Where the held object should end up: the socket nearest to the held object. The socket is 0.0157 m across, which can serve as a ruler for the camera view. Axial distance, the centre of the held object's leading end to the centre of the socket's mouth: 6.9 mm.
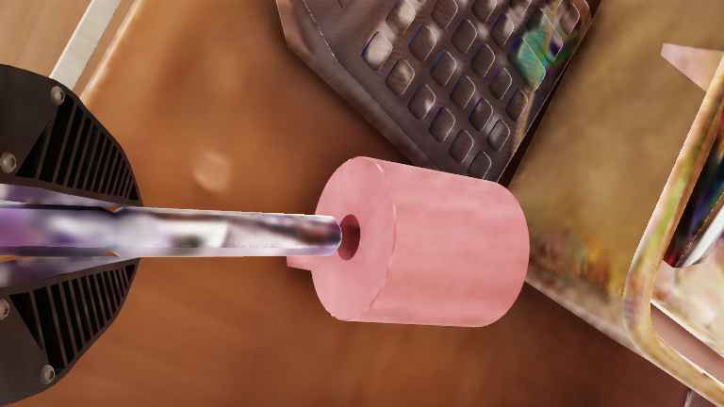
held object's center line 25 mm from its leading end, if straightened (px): (265, 227)
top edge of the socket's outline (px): (350, 214)
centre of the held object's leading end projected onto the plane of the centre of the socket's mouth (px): (353, 238)
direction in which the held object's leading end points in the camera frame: [0.84, 0.04, 0.53]
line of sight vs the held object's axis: 60°
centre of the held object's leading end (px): (335, 235)
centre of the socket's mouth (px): (348, 237)
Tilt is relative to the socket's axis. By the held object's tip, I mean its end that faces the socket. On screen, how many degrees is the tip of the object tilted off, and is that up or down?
5°, up
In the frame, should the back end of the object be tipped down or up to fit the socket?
up
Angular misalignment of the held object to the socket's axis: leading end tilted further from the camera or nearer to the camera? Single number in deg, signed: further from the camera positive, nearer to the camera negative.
1
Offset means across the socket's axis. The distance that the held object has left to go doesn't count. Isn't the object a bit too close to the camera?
Yes
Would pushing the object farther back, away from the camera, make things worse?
No
